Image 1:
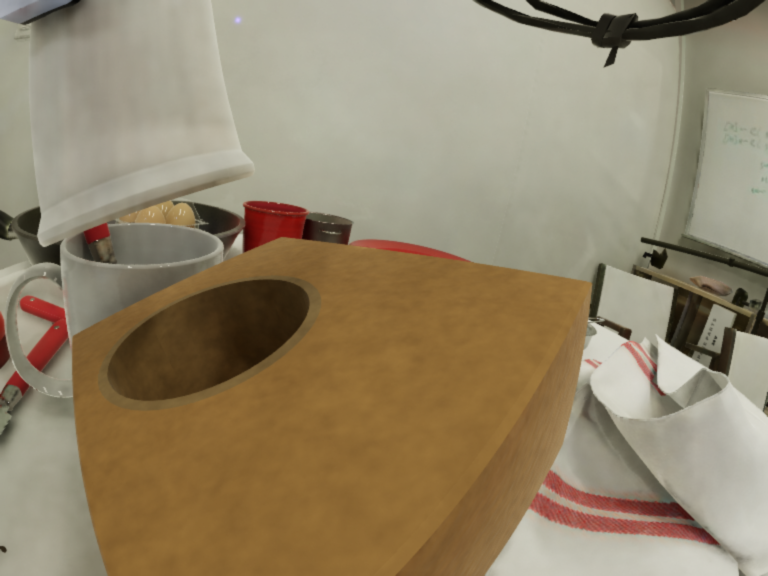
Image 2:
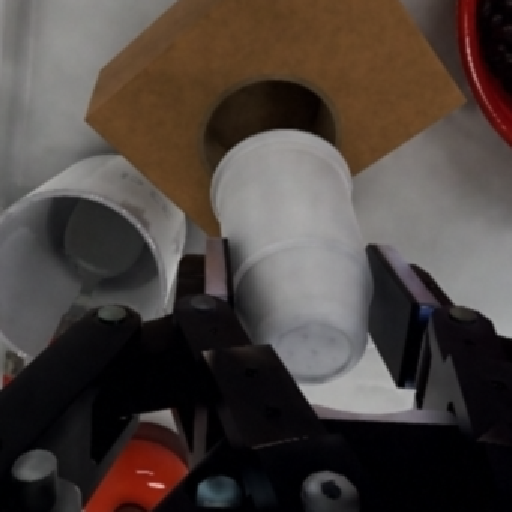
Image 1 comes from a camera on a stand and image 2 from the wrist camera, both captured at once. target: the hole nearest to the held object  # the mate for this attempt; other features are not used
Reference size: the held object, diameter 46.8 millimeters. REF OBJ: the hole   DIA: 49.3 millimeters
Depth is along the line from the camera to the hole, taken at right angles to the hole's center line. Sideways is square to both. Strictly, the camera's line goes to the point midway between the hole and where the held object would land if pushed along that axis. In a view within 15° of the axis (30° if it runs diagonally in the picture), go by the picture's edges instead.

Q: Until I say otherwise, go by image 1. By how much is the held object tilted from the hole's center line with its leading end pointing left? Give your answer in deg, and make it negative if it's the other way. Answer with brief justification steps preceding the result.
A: Leading end at x=147, y=206
30 mm back along its center line: x=122, y=66
If it were straight, that would be at x=119, y=66
The difference has a component of 3.8 px right
At about 4.84 px/mm, that's 3.8 / 4.84 = 0.8 mm
Its tail end leans asin(0.8 / 30) = 2° that way, so its leading end points left
Answer: 2
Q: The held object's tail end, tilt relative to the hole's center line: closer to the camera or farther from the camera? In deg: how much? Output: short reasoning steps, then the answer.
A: Leading end at x=147, y=206
30 mm back along its center line: x=122, y=66
If it were straight, that would be at x=119, y=66
The difference has a component of 0.9 px farther from the camera
At about 1.58 px/mm, that's 0.9 / 1.58 = 0.6 mm
Its tail end leans asin(0.6 / 30) = 1° that way, so its leading end points closer to the camera
Answer: 1° farther
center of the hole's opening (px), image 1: x=203, y=327
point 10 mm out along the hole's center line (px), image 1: x=187, y=285
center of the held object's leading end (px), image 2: x=280, y=190
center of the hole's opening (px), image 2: x=269, y=141
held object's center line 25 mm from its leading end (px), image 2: x=288, y=234
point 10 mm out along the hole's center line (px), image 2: x=272, y=155
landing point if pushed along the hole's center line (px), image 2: x=270, y=149
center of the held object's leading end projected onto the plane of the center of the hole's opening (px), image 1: x=190, y=330
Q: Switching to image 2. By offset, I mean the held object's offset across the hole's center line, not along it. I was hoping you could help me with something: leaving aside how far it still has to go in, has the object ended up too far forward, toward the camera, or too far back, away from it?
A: back
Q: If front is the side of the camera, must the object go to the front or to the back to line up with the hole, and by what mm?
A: To the front, 3.1 mm.
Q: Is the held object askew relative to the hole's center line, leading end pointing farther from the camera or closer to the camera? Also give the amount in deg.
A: 1° farther
